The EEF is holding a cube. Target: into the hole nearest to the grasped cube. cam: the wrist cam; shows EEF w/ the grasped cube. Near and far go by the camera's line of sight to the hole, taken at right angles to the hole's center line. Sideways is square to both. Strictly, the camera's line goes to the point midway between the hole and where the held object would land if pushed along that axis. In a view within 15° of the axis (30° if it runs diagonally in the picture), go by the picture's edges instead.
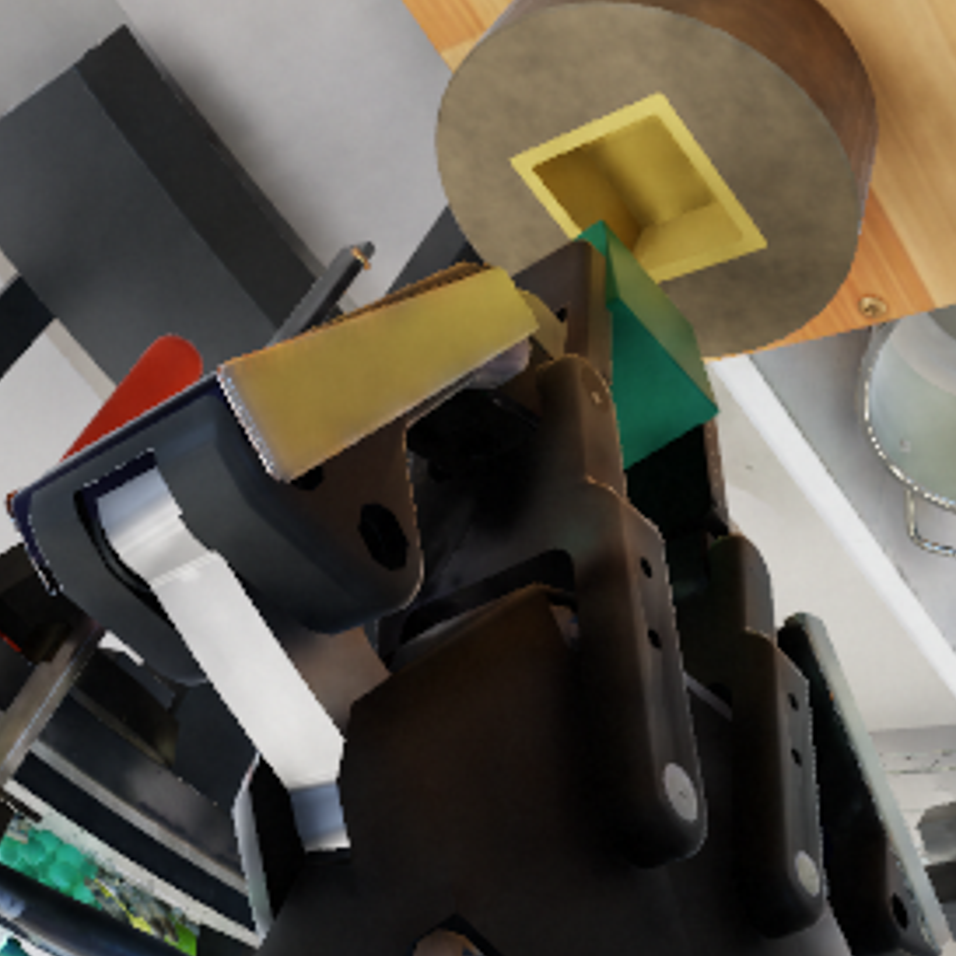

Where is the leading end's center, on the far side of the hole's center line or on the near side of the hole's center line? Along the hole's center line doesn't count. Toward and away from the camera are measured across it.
far side
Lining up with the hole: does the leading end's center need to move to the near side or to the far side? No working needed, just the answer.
near side
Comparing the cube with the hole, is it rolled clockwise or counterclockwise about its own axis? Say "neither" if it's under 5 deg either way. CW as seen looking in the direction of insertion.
neither
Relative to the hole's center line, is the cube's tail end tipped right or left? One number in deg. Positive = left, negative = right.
-16
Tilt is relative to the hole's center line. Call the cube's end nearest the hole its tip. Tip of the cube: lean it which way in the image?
Right
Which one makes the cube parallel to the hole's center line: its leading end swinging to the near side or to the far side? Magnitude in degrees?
23 deg to the near side
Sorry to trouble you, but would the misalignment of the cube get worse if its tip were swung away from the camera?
Yes
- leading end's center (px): (585, 316)
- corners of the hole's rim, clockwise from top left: (529, 167), (656, 112), (746, 238), (619, 280)
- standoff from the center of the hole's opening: 23.3 mm
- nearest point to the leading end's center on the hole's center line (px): (598, 281)
